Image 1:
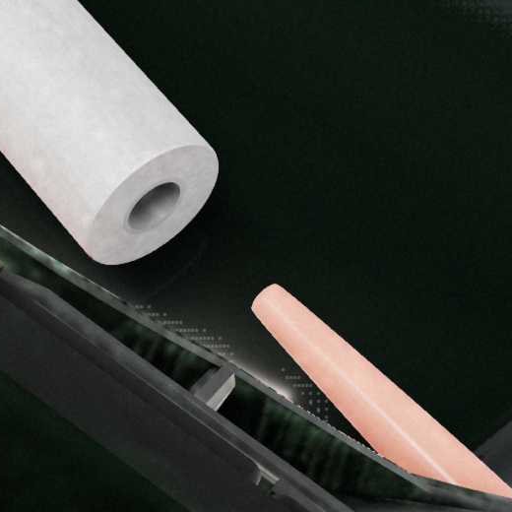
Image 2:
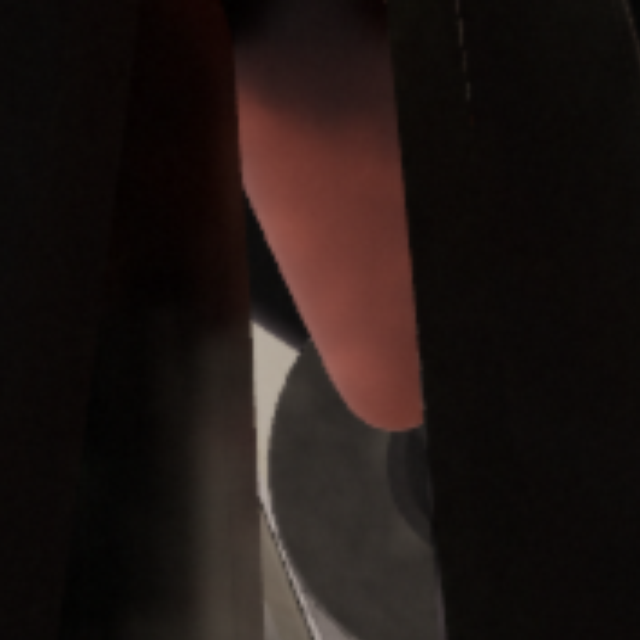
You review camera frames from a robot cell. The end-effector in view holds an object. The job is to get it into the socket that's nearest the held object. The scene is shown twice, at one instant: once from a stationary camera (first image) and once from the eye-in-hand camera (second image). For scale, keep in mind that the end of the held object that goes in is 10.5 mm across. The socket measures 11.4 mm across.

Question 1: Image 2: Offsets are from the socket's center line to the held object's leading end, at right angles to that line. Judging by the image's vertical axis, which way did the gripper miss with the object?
Down
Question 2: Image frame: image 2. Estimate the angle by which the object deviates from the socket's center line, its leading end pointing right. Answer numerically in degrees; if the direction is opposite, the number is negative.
1
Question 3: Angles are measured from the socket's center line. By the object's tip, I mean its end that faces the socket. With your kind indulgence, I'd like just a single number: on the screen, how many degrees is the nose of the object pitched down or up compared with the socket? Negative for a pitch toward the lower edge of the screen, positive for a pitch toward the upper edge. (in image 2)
-5°
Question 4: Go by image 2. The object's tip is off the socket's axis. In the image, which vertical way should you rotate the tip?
Up
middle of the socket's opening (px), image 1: (154, 206)
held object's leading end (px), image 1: (260, 293)
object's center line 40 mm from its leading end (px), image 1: (426, 457)
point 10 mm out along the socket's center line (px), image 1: (187, 244)
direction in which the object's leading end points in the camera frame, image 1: [-0.68, -0.68, 0.28]
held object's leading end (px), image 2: (397, 383)
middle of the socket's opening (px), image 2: (493, 460)
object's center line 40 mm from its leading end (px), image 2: (342, 93)
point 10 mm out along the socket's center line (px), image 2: (491, 427)
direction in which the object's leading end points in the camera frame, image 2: [0.06, 0.42, 0.90]
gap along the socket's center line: 27.7 mm
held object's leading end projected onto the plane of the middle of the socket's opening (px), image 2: (414, 482)
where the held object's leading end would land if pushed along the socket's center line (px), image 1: (164, 184)
